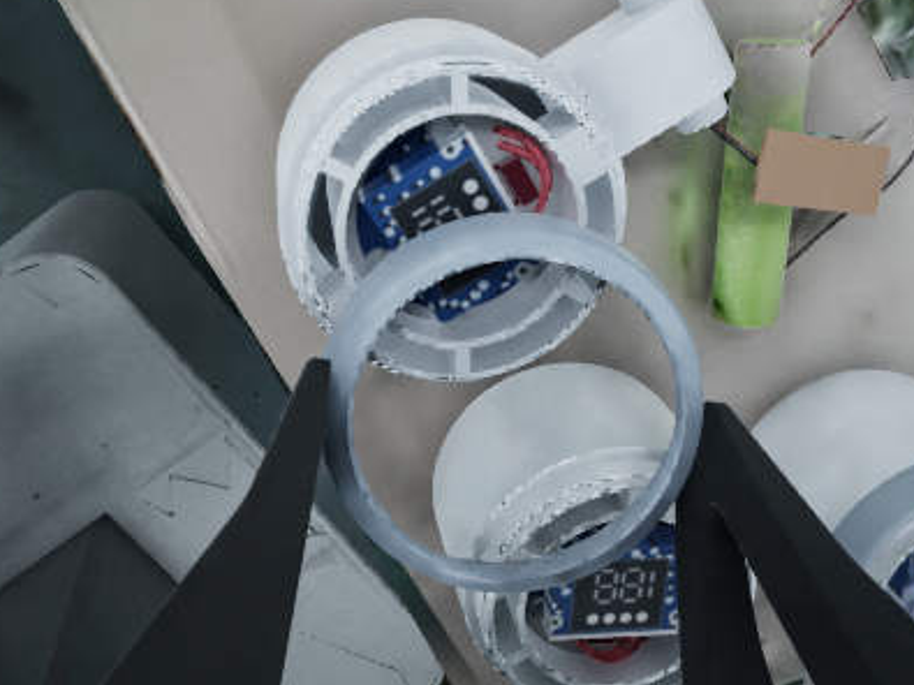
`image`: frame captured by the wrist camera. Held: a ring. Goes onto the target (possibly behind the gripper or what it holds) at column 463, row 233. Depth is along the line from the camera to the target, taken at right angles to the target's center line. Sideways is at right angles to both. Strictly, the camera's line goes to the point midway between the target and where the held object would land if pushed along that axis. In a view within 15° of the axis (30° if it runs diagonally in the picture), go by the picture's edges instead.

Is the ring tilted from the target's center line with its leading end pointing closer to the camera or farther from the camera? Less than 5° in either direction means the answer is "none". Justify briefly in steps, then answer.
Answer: If it were straight, the ring would be seen about 29° from end-on
It's seen about 21° from end-on
Its tail end leans 29 - 21 = 8° closer to the camera, so its leading end points farther from the camera
Answer: Farther

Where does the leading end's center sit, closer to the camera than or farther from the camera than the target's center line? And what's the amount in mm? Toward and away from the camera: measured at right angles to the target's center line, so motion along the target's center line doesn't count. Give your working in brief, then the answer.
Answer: Leading end at (505, 398), target at (463, 233)
Gap along the axis ≈ 6.6 mm
Pushed straight on, it lands at (497, 380)
Its miss has a component of 145.0 px farther from the camera
Scale that way ≈ 5.69 px/mm
Offset = 145.0 / 5.69 = 25.5 mm
Answer: Farther, 25.5 mm

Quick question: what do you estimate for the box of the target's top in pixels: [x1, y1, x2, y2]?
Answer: [299, 65, 623, 382]

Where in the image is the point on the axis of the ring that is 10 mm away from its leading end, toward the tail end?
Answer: (516, 419)

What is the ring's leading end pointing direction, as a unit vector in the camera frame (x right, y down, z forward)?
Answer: [-0.07, -0.21, 0.98]

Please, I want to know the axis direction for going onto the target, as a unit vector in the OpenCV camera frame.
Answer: [-0.13, -0.33, 0.94]

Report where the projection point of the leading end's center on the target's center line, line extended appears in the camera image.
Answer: (471, 245)
